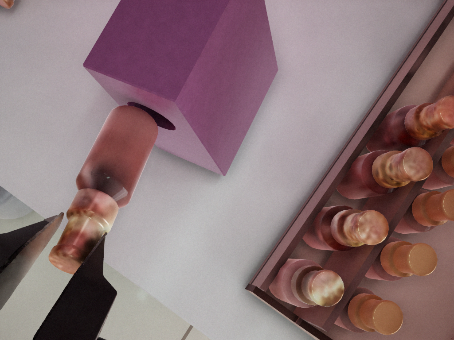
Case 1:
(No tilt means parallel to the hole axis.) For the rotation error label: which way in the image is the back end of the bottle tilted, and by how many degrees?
Right, 3°
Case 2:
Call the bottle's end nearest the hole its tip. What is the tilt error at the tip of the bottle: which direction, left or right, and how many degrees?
Left, 3°
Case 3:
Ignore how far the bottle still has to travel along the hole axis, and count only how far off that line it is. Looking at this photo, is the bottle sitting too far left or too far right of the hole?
It's sitting too far left.
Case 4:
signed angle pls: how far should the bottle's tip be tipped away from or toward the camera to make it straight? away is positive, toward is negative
-26°
